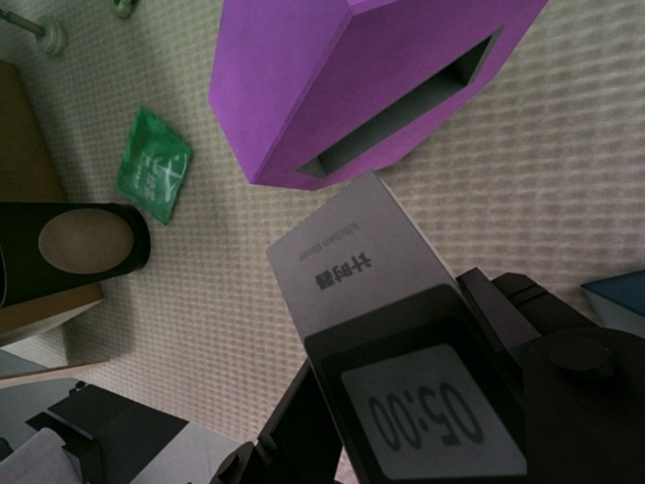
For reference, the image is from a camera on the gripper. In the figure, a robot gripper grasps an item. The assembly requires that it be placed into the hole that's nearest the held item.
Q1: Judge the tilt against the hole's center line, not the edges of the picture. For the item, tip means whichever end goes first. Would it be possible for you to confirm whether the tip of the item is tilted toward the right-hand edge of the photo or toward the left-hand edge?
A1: It is tilted toward the left-hand edge.
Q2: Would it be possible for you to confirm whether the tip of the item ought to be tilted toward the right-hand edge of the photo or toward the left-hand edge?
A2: It ought to be tilted toward the right-hand edge.
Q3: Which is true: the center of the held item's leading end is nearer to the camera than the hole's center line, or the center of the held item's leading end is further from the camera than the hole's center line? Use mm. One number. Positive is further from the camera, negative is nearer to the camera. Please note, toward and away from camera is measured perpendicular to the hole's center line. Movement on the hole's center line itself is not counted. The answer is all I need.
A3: 10.9
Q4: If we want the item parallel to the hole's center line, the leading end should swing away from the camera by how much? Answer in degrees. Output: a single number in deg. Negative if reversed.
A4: -18
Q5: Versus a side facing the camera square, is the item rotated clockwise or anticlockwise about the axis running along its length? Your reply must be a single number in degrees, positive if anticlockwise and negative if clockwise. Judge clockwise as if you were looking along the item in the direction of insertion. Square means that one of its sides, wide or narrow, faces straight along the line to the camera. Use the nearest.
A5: 23
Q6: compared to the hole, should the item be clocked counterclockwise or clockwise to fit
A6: clockwise
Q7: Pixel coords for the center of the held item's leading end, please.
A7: [325, 217]
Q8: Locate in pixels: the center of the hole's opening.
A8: [385, 125]
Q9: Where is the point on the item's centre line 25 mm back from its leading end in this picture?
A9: [353, 272]
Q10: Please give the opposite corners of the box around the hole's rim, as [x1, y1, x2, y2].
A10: [301, 33, 493, 175]
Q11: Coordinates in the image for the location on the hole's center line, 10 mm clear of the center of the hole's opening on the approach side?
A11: [399, 151]
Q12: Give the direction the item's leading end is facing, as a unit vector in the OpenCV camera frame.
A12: [-0.42, -0.83, 0.36]
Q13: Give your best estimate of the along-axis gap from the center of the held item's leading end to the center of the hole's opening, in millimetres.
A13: 16.7
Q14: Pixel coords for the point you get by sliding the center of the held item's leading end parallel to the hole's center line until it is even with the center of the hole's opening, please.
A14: [307, 182]
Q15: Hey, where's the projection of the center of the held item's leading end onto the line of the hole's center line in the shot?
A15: [408, 168]
